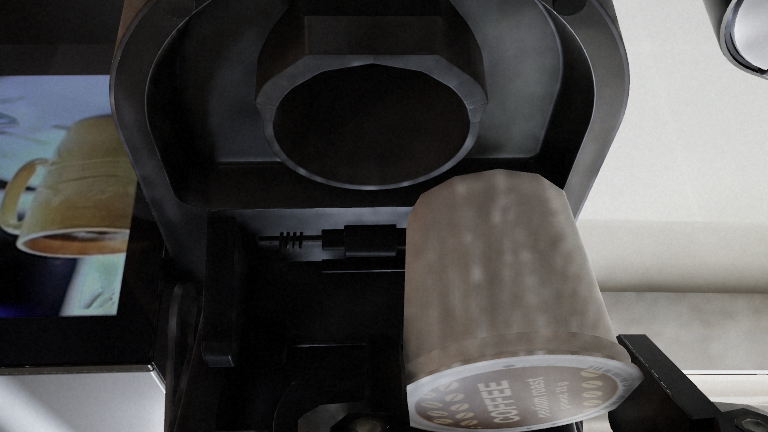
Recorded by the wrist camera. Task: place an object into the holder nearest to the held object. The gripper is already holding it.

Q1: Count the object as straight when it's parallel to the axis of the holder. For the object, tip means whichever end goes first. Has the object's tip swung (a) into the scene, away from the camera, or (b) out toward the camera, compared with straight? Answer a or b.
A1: b
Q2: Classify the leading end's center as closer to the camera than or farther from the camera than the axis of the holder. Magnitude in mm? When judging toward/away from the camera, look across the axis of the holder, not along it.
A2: farther, 9.3 mm
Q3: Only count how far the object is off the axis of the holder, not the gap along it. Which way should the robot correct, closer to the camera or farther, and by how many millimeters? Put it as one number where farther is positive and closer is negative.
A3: -9.3 mm
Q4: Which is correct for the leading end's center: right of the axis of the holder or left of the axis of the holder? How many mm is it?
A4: right, 25.0 mm
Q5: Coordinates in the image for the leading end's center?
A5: (486, 211)
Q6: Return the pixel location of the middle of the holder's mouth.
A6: (371, 129)
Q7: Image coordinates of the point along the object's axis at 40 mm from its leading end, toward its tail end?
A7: (512, 379)
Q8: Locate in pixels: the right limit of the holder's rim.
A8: (469, 120)
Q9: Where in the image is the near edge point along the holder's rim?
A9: (359, 62)
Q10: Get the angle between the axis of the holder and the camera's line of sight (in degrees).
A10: 52°
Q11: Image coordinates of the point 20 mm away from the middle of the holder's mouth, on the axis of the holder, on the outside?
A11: (374, 200)
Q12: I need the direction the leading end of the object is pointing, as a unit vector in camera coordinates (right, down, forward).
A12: [-0.07, -0.86, 0.50]
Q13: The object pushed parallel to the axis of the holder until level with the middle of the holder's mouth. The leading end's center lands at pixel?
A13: (477, 143)
